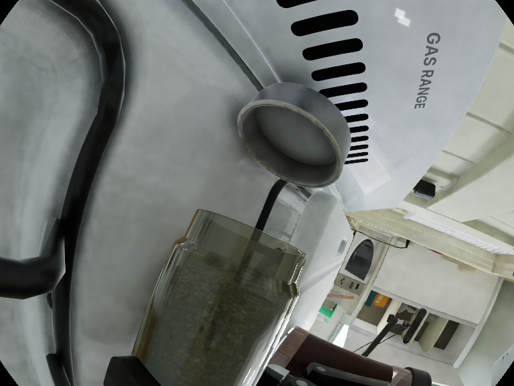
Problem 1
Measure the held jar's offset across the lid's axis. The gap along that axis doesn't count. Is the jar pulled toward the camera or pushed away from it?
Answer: pushed
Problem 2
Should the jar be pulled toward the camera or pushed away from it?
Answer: pulled
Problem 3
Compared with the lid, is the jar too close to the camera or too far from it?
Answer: Too far
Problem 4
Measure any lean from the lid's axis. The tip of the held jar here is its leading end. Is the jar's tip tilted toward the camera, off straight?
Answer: Yes.
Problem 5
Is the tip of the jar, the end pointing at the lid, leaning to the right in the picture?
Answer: No
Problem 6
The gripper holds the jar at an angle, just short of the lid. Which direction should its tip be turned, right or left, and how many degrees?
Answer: Right, 9.0 degrees
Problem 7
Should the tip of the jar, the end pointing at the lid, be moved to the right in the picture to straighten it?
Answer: Yes
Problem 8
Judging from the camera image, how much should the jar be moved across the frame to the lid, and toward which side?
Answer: 5.5 mm toward the left
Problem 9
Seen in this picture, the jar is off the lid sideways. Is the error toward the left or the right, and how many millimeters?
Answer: Toward the right, 5.5 mm
